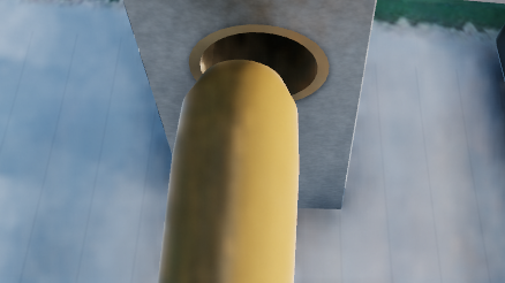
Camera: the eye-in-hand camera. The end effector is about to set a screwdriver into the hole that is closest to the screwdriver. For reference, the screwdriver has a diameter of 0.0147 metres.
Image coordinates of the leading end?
(242, 83)
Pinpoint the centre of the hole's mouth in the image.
(258, 68)
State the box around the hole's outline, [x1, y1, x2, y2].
[200, 32, 317, 99]
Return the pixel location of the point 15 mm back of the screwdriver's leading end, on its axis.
(234, 181)
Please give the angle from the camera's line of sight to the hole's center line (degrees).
55
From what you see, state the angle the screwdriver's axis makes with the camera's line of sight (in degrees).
48
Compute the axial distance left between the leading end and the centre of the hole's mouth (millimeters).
3.1
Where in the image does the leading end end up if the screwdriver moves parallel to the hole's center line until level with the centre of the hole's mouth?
(243, 64)
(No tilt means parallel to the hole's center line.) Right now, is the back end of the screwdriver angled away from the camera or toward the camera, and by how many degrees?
Toward the camera, 8 degrees
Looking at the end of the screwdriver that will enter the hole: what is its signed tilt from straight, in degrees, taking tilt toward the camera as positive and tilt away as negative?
-8°
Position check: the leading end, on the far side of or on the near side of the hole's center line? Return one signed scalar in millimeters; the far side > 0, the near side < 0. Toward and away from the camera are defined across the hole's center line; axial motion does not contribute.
-0.7
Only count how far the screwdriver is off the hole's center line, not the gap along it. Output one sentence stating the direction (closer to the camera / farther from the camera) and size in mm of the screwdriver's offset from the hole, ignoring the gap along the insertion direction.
The screwdriver is 0.7 mm closer to the camera.
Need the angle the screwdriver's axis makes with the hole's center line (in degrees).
8
